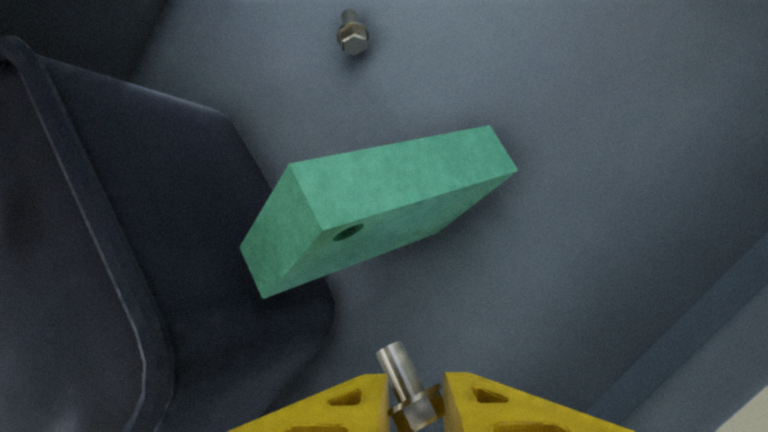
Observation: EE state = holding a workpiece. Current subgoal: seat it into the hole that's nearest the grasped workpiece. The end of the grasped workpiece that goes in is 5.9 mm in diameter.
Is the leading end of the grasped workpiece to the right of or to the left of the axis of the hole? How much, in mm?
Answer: Left, 3.6 mm

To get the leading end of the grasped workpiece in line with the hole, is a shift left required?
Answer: No

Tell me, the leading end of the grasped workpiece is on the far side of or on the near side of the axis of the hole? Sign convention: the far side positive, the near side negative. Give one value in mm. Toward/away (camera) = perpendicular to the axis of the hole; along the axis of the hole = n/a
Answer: -3.1

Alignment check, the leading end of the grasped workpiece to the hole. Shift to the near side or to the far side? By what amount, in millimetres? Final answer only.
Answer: Far side, 3.1 mm

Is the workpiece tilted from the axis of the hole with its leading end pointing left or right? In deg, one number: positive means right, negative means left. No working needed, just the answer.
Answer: 1

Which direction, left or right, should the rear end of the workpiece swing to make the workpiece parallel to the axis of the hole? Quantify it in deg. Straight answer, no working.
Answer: Right, 1°
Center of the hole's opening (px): [348, 232]
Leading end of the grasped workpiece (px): [388, 347]
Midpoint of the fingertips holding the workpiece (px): [415, 394]
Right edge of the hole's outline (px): [364, 224]
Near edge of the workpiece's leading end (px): [387, 345]
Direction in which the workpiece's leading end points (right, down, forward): [-0.44, -0.82, 0.36]
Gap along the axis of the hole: 26.8 mm
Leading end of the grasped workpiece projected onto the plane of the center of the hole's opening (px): [332, 237]
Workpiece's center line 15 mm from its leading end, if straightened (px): [422, 415]
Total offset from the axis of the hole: 4.7 mm
